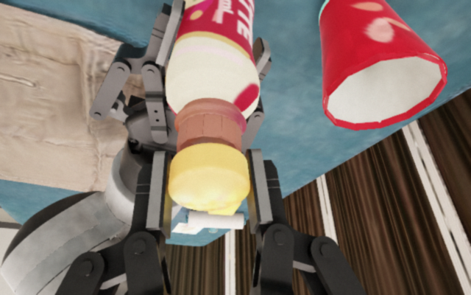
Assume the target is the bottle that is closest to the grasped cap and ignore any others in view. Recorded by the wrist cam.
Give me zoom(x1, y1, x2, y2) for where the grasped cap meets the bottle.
zoom(140, 100, 290, 250)
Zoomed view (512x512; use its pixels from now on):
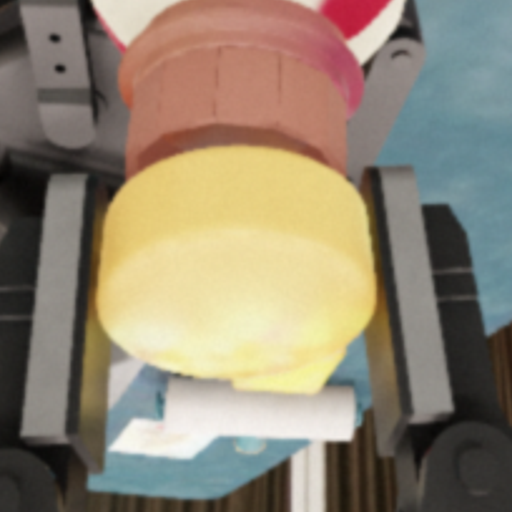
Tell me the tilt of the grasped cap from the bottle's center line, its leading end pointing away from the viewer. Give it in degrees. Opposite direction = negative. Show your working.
If it were straight, the grasped cap would be seen about 63° from end-on
It's seen about 54° from end-on
Its rear end leans 63 - 54 = 9° toward the viewer, so its leading end points away from the viewer
Answer: 9
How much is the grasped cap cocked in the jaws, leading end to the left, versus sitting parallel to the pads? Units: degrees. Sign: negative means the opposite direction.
0
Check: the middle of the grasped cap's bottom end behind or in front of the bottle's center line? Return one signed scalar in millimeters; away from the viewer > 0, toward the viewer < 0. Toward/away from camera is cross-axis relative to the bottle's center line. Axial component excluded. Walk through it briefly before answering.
Leading end at x=239, y=221, bottle at x=235, y=181
Gap along the axis ≈ 5.2 mm
Pushed straight on, it lands at x=242, y=190
Its miss has a component of 9.1 px away from the viewer
Scale that way ≈ 3.23 px/mm
Offset = 9.1 / 3.23 = 2.8 mm
Answer: 2.8
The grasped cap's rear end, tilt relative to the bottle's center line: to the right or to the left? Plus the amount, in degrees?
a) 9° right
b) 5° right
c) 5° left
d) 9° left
b
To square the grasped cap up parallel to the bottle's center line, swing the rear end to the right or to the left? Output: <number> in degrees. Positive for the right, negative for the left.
-5
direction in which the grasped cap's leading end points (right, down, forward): [-0.08, -0.77, 0.64]
